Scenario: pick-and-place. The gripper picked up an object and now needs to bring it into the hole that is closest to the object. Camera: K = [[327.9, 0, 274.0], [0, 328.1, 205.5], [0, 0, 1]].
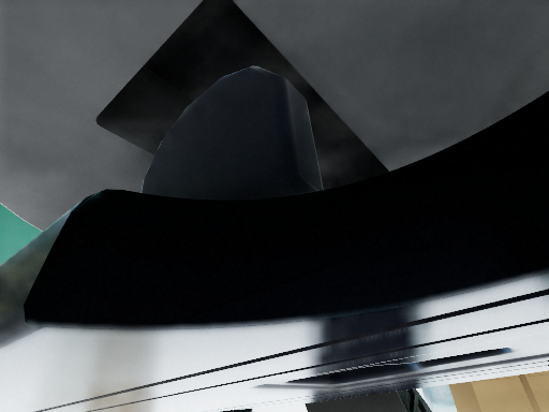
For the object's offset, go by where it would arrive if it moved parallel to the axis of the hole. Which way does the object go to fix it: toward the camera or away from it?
Toward the camera, 2 mm.
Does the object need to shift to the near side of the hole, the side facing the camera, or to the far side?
near
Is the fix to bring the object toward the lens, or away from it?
Toward the lens, 2 mm.
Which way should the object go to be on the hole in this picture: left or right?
left
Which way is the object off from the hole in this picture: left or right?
right
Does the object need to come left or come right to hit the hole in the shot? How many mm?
Left, 5 mm
